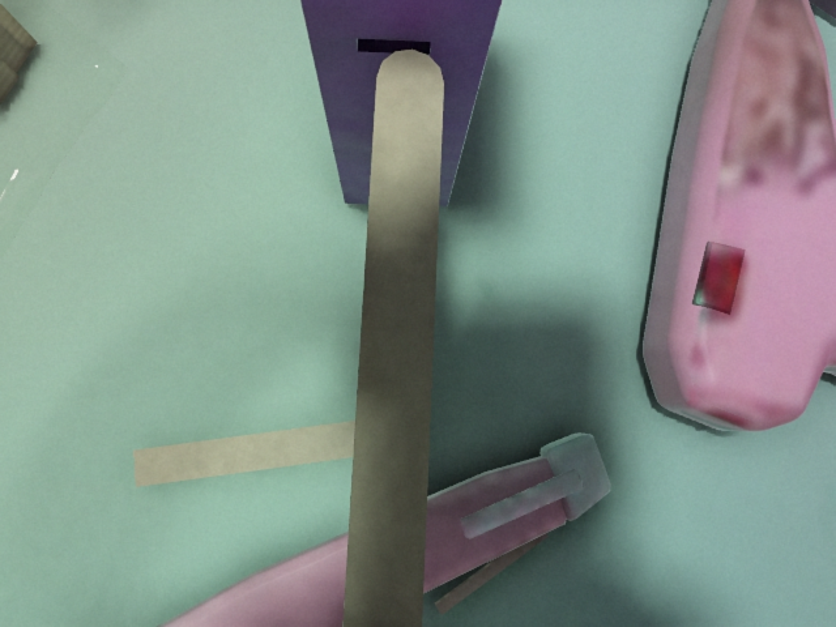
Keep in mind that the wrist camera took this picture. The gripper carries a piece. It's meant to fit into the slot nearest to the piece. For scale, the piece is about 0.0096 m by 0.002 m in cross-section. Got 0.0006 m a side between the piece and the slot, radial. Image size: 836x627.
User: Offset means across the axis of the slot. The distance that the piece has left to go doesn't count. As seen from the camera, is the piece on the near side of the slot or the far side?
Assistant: near
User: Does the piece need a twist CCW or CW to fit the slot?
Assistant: It needs a 4.7° twist CCW.
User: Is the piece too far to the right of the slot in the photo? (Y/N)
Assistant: Y
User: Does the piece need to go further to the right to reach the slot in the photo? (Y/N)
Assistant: N
